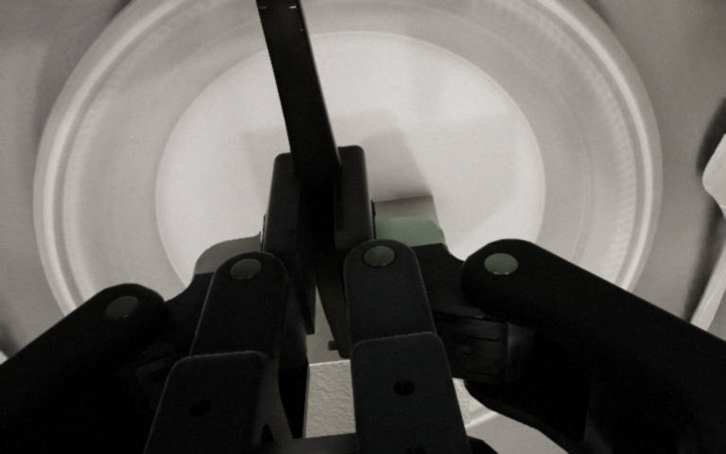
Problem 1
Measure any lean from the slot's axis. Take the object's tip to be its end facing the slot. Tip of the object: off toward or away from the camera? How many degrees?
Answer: Away, 8.2°

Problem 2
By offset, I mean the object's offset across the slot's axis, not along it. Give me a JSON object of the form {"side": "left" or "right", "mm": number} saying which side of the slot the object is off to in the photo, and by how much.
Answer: {"side": "right", "mm": 1.1}

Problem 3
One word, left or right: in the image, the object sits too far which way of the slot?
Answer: right

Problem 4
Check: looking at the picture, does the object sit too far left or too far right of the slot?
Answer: Too far right

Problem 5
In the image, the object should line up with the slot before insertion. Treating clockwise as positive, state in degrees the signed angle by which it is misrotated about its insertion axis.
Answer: +10.2°

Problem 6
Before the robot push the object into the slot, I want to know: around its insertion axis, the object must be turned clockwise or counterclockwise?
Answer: Counterclockwise

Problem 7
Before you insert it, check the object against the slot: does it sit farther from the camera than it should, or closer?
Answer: Closer
